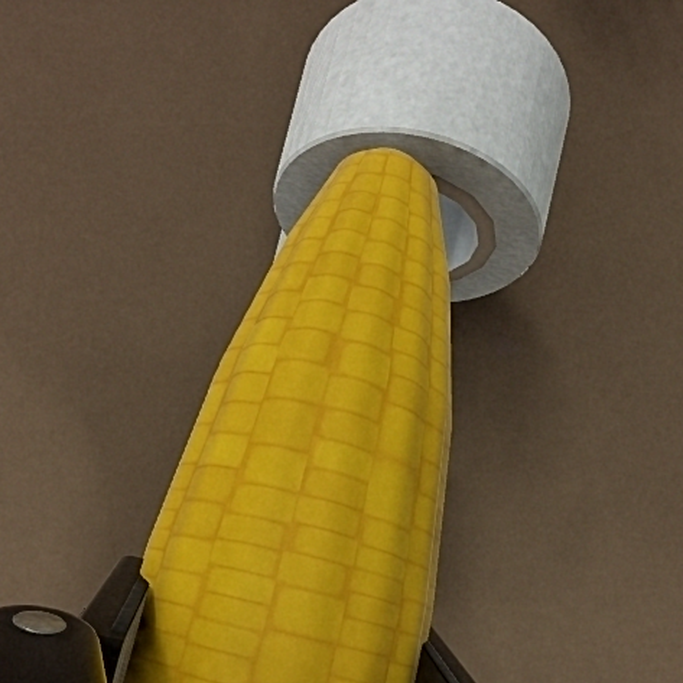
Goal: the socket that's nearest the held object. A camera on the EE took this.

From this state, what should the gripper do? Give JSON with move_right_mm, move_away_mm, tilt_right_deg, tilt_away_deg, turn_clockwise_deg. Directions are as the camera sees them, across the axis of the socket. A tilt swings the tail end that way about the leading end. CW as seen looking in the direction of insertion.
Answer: {"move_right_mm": 5.3, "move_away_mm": 22.8, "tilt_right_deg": 0, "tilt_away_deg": 2, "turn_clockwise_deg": 0}
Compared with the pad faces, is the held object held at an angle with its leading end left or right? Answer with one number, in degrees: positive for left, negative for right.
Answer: -0.1
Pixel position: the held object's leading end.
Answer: (389, 170)
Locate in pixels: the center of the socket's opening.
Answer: (402, 233)
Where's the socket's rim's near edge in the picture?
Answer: (416, 183)
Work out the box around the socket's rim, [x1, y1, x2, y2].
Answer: [329, 180, 477, 275]
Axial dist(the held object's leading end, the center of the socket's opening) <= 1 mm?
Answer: no
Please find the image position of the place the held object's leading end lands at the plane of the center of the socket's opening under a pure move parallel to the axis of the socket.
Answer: (394, 152)
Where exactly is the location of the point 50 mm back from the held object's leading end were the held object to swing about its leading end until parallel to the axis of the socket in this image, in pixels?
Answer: (325, 436)
